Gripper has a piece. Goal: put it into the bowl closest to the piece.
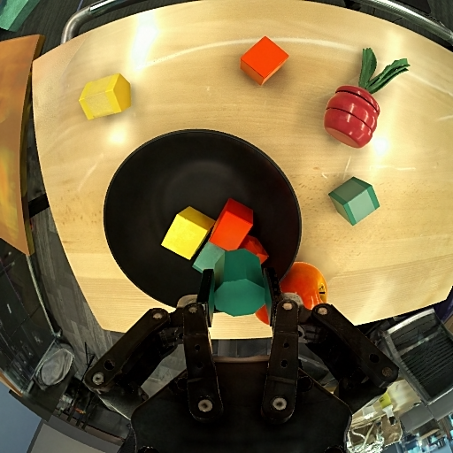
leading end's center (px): (238, 267)
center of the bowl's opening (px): (196, 238)
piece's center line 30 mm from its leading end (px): (239, 292)
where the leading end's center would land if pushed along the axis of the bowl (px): (238, 264)

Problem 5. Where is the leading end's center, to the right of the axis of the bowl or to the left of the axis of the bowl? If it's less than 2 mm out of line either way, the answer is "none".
right

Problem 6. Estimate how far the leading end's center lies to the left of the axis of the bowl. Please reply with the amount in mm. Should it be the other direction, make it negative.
-37.4
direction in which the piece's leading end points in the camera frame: [0.03, -0.47, 0.88]

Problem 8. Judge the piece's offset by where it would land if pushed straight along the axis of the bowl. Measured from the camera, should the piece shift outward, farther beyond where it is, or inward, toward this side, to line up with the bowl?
Inward

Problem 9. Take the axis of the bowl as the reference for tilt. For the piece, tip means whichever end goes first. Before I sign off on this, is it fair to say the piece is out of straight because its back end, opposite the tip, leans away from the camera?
Yes

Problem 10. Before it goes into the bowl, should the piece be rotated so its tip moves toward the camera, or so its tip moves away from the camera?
It should be rotated so its tip moves away from the camera.
